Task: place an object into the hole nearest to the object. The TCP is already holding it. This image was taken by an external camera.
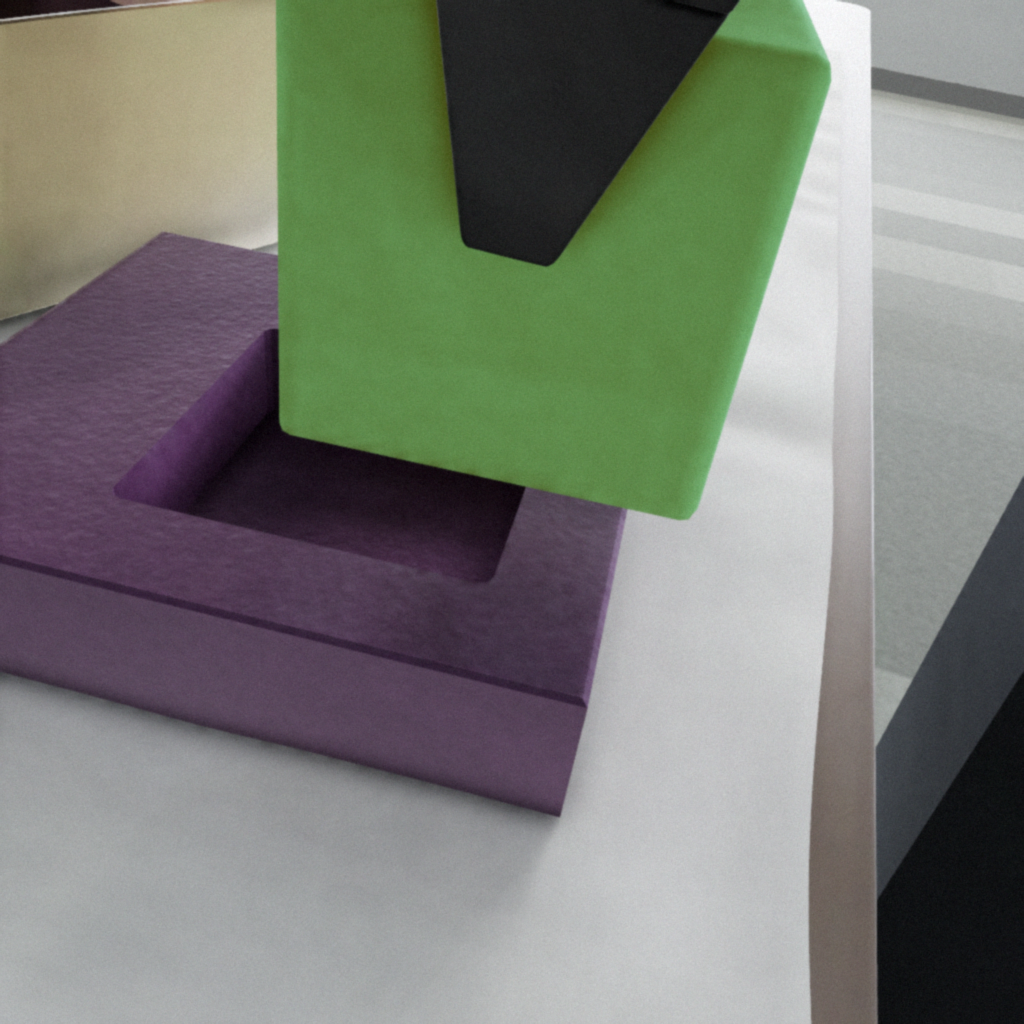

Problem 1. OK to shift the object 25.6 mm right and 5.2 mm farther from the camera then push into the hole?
Not yet. That move goes the wrong way. Move the object 25.6 mm left and 5.2 mm farther from the camera. Then guide it straight in.
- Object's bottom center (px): (518, 383)
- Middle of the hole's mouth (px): (361, 435)
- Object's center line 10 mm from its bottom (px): (527, 328)
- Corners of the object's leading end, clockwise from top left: (394, 279), (701, 342), (691, 528), (276, 437)
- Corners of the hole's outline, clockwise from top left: (268, 326), (560, 389), (490, 586), (105, 494)
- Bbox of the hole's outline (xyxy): [105, 326, 560, 586]
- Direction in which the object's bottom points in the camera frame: [-0.14, 0.79, 0.59]

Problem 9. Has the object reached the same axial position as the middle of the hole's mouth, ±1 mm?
No
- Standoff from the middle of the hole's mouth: 16.4 mm
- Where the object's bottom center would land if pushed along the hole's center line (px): (506, 465)
